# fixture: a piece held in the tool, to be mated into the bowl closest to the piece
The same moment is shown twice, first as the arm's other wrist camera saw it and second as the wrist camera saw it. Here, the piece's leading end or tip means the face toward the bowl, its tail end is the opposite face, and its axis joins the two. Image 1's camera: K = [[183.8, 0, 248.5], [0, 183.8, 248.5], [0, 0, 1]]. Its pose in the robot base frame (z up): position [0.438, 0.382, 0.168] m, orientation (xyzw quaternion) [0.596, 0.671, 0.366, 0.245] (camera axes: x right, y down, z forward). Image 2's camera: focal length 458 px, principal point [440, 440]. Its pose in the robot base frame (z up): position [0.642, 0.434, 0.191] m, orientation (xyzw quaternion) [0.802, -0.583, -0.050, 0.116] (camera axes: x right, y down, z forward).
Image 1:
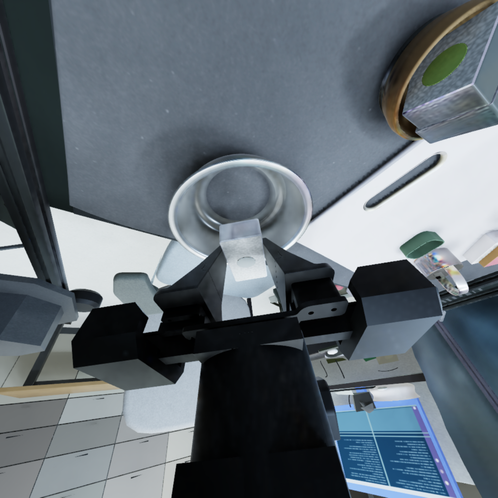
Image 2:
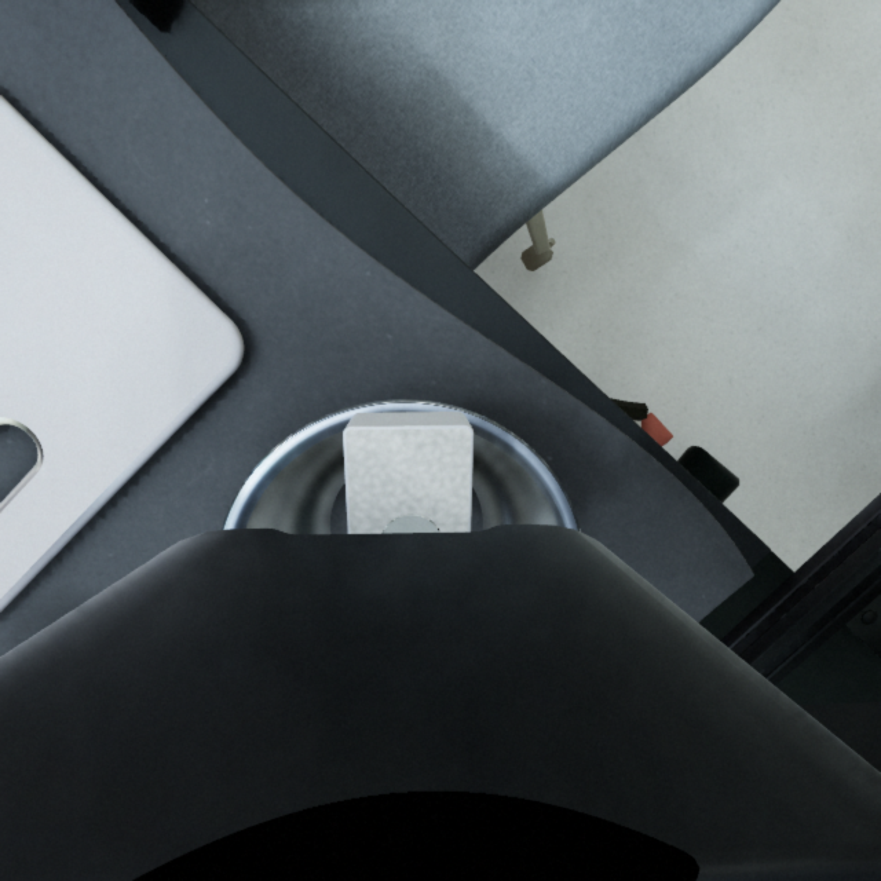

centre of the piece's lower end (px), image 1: [244, 245]
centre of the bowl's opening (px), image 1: [242, 226]
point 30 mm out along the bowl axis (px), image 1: [245, 252]
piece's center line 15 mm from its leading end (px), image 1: [246, 257]
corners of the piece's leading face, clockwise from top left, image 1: [218, 224], [258, 217], [264, 261], [234, 266]
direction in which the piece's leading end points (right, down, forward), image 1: [-0.10, -0.78, 0.62]
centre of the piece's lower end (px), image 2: [410, 514]
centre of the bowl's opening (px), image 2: [405, 582]
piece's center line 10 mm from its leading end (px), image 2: [410, 527]
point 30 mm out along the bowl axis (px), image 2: [403, 638]
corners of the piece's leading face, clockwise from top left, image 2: [351, 411], [466, 411], [461, 604], [359, 607]
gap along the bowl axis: 2 mm
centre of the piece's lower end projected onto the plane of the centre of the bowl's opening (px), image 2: [410, 512]
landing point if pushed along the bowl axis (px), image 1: [244, 244]
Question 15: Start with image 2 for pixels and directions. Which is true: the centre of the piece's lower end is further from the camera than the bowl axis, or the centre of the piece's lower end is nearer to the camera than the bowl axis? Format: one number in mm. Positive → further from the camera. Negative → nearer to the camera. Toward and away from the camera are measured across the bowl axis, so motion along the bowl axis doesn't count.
-27
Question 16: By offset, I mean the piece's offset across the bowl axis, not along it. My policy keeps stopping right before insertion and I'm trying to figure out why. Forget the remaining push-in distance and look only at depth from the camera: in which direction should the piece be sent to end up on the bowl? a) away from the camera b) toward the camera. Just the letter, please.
a
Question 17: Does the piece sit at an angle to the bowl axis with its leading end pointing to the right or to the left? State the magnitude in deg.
0°
